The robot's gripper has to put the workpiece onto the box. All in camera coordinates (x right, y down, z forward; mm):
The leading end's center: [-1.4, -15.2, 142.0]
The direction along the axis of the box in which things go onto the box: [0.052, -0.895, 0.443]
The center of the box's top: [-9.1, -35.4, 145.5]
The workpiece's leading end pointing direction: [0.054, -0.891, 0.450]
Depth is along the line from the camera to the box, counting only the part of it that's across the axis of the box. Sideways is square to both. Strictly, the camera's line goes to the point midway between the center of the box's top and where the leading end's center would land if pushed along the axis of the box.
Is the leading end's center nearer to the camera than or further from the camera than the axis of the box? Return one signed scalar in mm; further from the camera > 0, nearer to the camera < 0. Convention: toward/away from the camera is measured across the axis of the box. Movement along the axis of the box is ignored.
5.1

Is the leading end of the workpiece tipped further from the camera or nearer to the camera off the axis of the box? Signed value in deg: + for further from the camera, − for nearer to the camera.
0

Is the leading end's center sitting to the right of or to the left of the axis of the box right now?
right

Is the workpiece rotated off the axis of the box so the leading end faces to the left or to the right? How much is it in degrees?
0 deg
